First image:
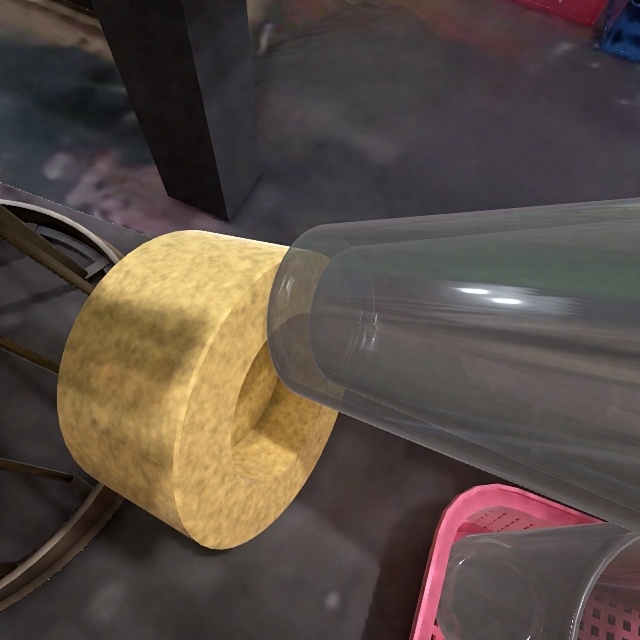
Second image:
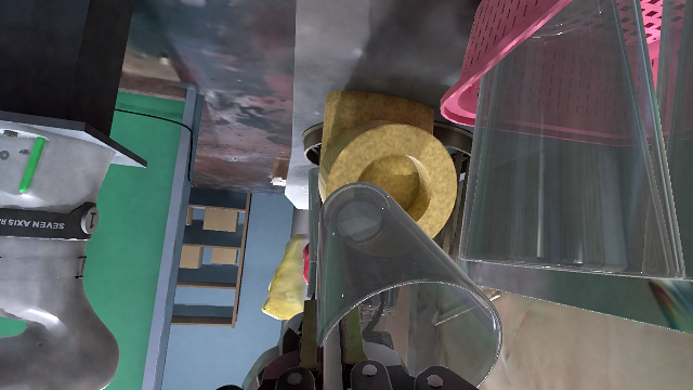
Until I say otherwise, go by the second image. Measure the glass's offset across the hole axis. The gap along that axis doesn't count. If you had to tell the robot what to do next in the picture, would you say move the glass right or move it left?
I'd say move it right.

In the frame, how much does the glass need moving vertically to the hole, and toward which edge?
14 mm, toward the top edge

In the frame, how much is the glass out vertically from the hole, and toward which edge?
14 mm, toward the bottom edge

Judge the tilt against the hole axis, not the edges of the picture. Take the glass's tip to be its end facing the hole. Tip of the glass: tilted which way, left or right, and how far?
3° to the right

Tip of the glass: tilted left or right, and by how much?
Right by 3°

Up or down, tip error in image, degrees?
Up 7°

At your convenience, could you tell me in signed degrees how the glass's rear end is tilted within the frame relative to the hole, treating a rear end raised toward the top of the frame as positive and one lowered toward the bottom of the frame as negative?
-7°
